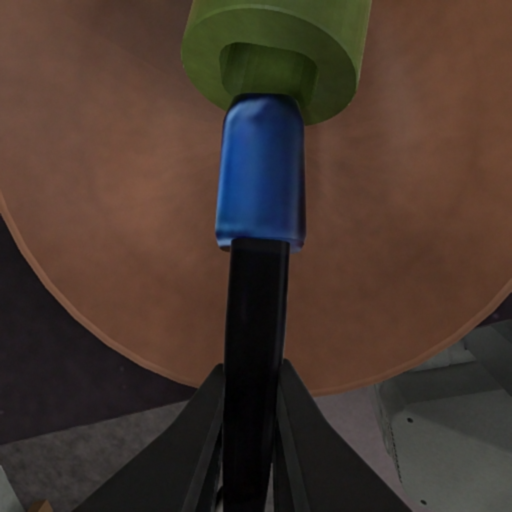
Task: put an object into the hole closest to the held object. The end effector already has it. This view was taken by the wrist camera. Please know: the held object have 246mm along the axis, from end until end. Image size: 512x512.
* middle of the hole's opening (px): [267, 79]
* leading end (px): [263, 106]
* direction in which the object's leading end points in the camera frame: [0.03, -0.98, 0.19]
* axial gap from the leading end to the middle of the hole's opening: 4.7 mm
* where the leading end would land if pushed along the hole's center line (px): [266, 93]

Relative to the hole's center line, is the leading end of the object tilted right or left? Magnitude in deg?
10° left

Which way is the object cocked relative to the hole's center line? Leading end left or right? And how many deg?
10° left

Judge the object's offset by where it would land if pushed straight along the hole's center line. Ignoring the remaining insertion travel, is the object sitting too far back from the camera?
Yes.

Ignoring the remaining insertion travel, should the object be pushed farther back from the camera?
No.
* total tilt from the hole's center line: 10°
